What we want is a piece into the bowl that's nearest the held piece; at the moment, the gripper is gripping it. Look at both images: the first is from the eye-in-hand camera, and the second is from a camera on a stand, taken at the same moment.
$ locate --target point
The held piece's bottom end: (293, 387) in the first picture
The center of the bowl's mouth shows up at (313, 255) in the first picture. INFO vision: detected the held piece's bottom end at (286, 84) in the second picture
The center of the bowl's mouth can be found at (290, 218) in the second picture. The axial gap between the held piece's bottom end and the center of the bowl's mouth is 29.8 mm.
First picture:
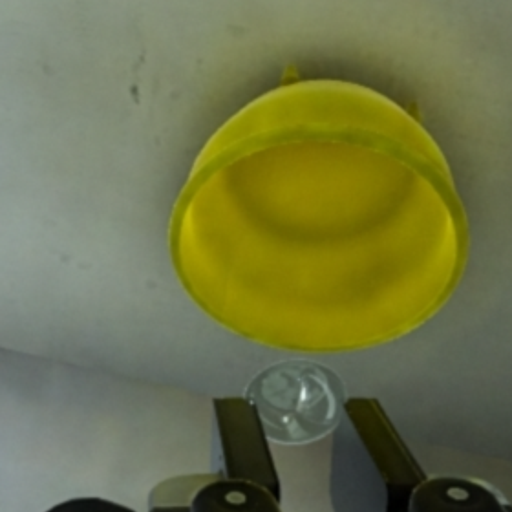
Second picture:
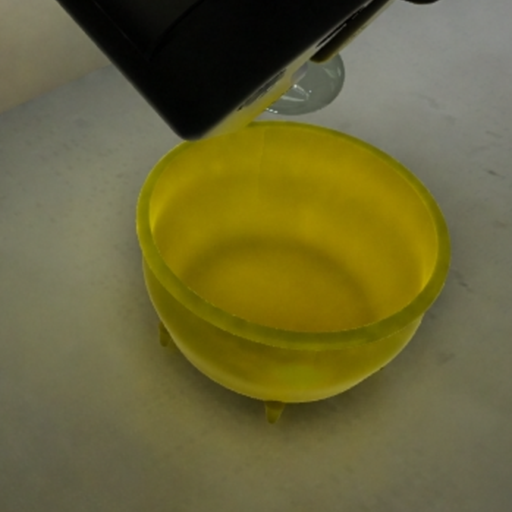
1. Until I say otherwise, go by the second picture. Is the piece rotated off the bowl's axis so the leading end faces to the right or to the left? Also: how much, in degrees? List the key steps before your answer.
Leading end at (286, 84)
10 mm back along its center line: (288, 46)
If it were straight, that would be at (293, 40)
The difference has a component of 3.4 px to the left
At about 5.9 px/mm, that's 3.4 / 5.9 = 0.6 mm
Its rear end leans asin(0.6 / 10) = 3° that way, so its leading end points to the right
So: Right, 3 deg
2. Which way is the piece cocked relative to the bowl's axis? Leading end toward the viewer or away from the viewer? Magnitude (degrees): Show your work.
If it were straight, the piece would be seen about 51° from end-on
It's seen about 41° from end-on
Its rear end leans 51 - 41 = 10° toward the viewer, so its leading end points away from the viewer
So: Away, 10 deg
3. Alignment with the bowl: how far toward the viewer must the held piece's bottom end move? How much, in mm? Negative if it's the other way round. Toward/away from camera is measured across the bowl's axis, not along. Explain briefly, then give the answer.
The second picture: leading end at (286, 84), bowl at (290, 218)
The first picture: leading end at (293, 387), bowl at (313, 255)
Let g be the gap along the axis, d the offset away from the second picture's camera, and s the offset to the right in the second picture
s ≈ -4.3 mm
In the second picture it looks 24.0 mm out along the axis: 0.7 g + 0.71 d + 0.01 s = 24.0
In the first picture it looks -1.7 mm across the axis (right is positive): -0.87 d - 0.49 s = -1.7
Solving: g = 29.9 mm, d = 4.4 mm
So: 4.4
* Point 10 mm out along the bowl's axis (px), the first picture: (310, 290)
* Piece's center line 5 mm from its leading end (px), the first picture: (296, 408)
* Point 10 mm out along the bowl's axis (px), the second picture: (296, 182)
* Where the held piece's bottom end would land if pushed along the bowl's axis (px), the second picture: (269, 199)
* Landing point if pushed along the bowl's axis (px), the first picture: (303, 276)
